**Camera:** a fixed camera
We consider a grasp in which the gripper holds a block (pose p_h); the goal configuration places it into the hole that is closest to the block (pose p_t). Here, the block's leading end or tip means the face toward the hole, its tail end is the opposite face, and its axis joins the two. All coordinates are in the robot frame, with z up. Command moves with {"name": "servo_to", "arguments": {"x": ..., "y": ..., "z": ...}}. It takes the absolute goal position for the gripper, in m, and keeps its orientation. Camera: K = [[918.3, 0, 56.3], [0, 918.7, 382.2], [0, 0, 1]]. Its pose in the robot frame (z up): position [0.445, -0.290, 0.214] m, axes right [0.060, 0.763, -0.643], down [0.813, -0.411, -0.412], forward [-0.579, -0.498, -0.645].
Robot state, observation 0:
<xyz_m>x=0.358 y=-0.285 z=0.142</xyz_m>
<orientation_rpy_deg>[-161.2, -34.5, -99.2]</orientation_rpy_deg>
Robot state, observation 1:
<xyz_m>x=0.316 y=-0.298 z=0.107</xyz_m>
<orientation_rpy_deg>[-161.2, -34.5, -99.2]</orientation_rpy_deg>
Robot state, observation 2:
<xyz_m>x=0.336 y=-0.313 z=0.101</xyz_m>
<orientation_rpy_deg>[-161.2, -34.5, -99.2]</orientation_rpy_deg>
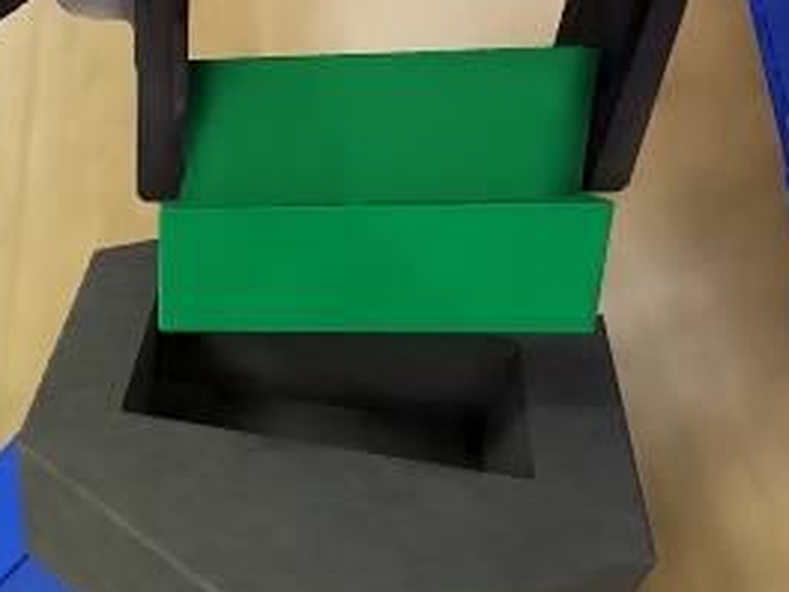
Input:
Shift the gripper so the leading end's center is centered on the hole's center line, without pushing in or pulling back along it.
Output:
{"name": "servo_to", "arguments": {"x": 0.338, "y": -0.315, "z": 0.103}}

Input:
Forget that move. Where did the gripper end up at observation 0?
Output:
x=0.358 y=-0.285 z=0.142
